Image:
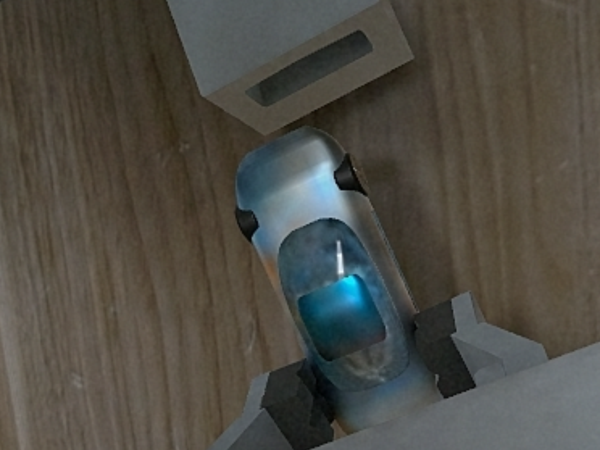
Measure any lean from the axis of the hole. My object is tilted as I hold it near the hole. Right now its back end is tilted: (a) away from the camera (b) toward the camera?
a

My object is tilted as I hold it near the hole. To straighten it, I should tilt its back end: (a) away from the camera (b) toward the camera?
b

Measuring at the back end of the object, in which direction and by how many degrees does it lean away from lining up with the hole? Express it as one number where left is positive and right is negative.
-2.9°

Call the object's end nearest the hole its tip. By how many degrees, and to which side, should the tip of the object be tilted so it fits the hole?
2.9° to the right

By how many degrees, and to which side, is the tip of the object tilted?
2.9° to the left

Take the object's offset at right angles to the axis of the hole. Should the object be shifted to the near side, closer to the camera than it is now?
No

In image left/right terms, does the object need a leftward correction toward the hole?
No

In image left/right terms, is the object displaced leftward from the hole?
Yes
